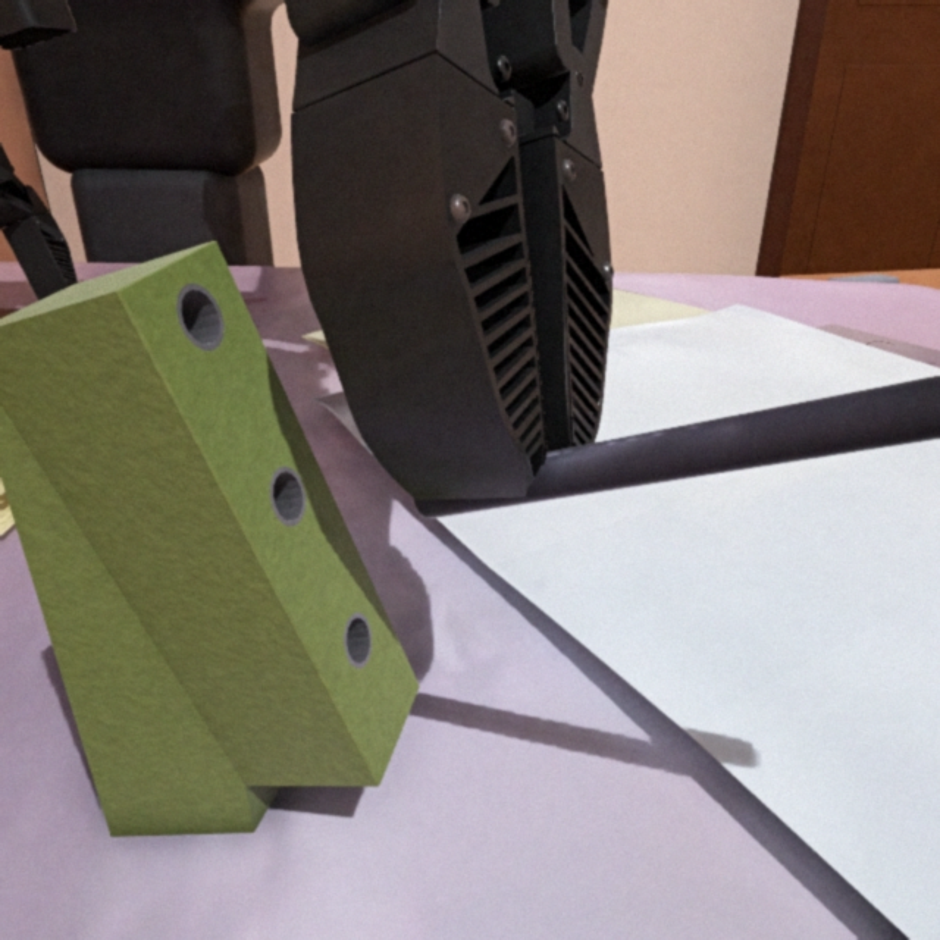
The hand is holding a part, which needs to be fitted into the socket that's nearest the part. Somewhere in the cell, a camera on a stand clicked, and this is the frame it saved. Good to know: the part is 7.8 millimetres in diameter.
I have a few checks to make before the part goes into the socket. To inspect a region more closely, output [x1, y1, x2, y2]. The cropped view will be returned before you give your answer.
[220, 300, 630, 710]
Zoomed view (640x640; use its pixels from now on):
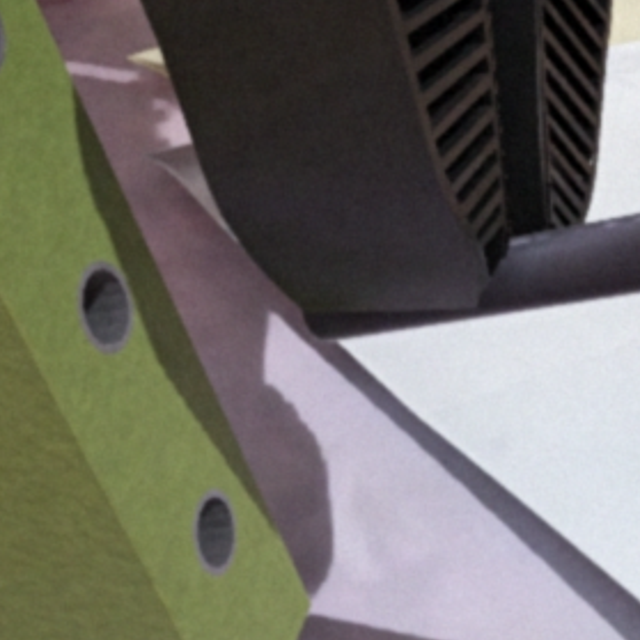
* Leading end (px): [317, 309]
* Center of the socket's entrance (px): [106, 307]
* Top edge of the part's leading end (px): [311, 276]
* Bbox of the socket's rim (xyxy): [82, 269, 128, 345]
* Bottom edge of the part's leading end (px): [323, 343]
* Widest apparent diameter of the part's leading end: 66 px
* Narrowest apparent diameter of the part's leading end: 39 px
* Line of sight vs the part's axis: 54°
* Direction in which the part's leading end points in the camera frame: [-0.83, 0.16, 0.54]
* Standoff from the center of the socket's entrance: 24.0 mm
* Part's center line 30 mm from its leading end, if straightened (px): [564, 274]
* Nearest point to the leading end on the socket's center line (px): [284, 279]
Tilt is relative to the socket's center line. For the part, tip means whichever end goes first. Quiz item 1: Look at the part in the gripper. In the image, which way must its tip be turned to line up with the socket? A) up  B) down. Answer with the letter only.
A
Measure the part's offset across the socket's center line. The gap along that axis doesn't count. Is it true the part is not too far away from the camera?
No
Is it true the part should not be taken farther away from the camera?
Yes
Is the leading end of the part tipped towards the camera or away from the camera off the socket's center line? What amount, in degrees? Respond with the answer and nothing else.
Away, 11°
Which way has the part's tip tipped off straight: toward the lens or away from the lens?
Away from the lens, by 11°.
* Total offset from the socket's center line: 8.5 mm
